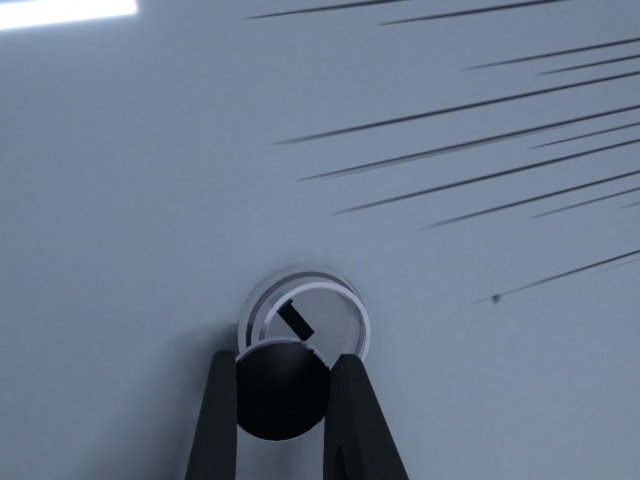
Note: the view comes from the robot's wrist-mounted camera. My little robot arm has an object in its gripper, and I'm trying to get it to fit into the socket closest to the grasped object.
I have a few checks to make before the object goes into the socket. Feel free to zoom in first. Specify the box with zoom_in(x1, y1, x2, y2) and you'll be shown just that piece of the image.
zoom_in(30, 100, 410, 480)
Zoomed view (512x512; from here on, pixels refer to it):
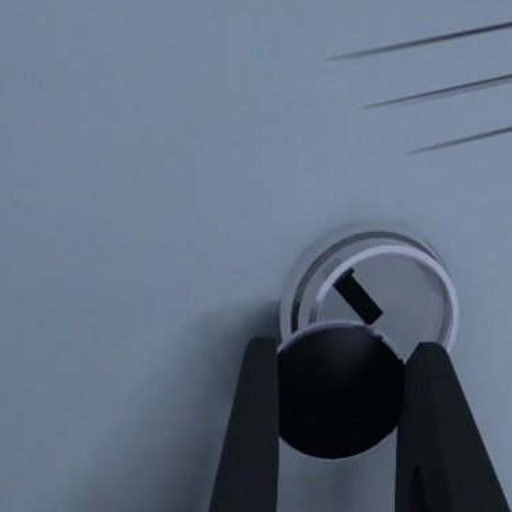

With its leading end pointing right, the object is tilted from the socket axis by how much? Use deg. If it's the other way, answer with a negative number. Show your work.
Leading end at (334, 384)
10 mm back along its center line: (343, 416)
If it were straight, that would be at (359, 411)
The difference has a component of 15.8 px left
At about 7.41 px/mm, that's 15.8 / 7.41 = 2.1 mm
Its back end leans asin(2.1 / 10) = 12° that way, so its leading end points right
So: 12

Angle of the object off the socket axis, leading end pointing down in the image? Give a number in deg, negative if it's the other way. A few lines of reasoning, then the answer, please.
Leading end at (334, 384)
10 mm back along its center line: (343, 416)
If it were straight, that would be at (359, 411)
The difference has a component of 3.4 px down in the image
At about 7.34 px/mm, that's 3.4 / 7.34 = 0.5 mm
Its back end leans asin(0.5 / 10) = 3° that way, so its leading end points up in the image
So: -3

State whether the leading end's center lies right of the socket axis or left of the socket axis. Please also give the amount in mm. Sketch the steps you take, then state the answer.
Leading end at (334, 384), socket at (385, 324)
Gap along the axis ≈ 13.6 mm
Pushed straight in, it lands at (305, 353)
Its miss has a component of 81.3 px left
Scale that way ≈ 6.18 px/mm
Offset = 81.3 / 6.18 = 13.2 mm
So: left, 13.2 mm

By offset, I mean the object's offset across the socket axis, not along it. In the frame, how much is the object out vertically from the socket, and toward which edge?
3.0 mm, toward the bottom edge
